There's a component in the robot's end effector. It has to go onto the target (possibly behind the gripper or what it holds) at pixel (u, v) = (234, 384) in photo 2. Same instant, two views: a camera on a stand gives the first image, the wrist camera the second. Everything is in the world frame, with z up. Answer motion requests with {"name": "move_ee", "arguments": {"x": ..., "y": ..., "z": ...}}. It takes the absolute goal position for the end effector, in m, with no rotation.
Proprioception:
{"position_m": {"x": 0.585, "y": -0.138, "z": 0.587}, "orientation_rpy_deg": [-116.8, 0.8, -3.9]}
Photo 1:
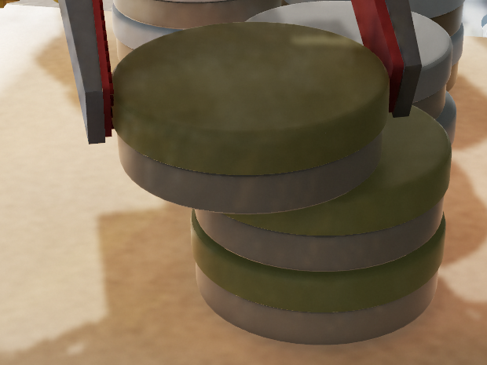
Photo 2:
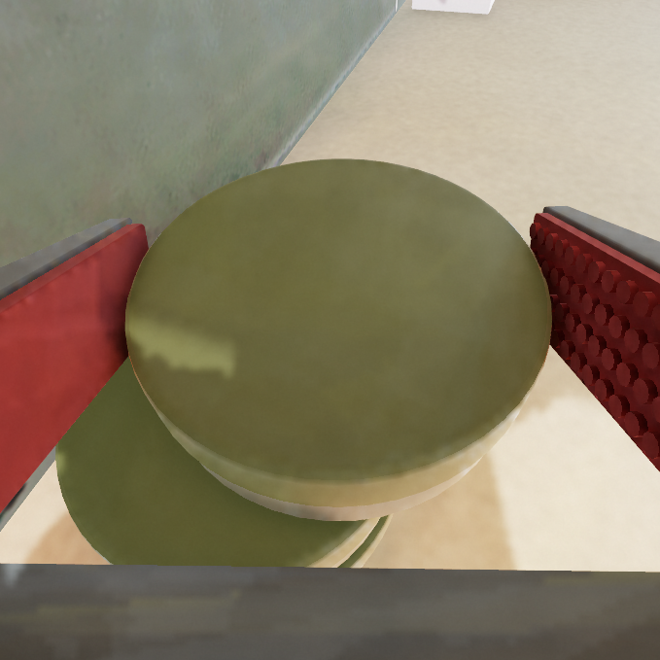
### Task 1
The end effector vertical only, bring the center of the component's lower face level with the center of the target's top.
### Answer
{"name": "move_ee", "arguments": {"x": 0.585, "y": -0.138, "z": 0.586}}
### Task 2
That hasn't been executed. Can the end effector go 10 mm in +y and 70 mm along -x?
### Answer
{"name": "move_ee", "arguments": {"x": 0.515, "y": -0.128, "z": 0.587}}
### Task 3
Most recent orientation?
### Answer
[-116.8, 0.8, -3.9]
